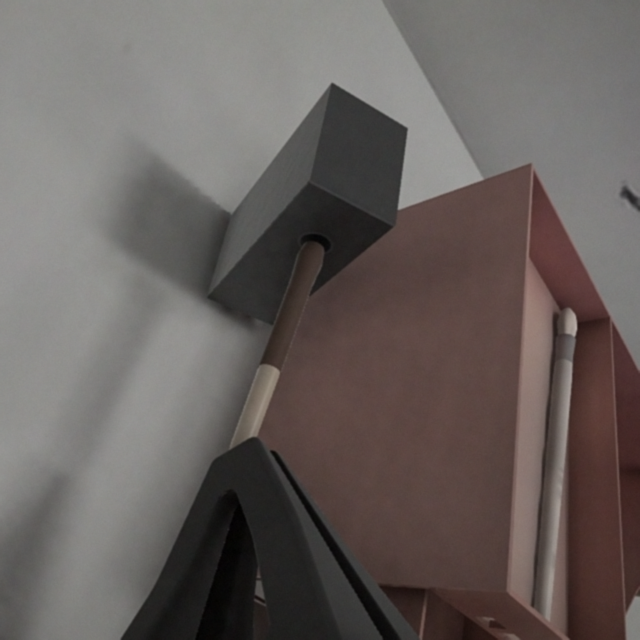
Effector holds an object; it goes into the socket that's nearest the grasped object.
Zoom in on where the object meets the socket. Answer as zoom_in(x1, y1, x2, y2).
zoom_in(220, 200, 380, 360)
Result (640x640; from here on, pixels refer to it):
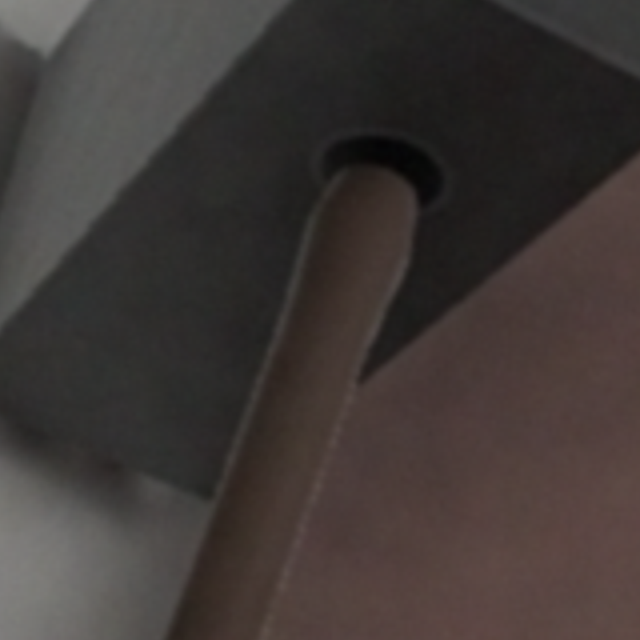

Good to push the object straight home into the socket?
Not yet. Swing the object's rear end 7 degrees right and 2 degrees to the far side, pivoting on its leading end. Shift the object 3 mm to the far side. Then push it straight in.
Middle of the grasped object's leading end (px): [376, 193]
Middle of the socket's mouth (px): [382, 174]
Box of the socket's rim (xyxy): [321, 134, 442, 212]
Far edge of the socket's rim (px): [374, 210]
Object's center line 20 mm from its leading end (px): [303, 391]
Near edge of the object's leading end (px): [382, 164]
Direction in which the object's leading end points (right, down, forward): [0.27, -0.80, 0.53]
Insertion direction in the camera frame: [0.16, -0.85, 0.50]
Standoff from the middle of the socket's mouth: 4 mm
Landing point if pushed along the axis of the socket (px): [384, 150]
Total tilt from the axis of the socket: 7 degrees
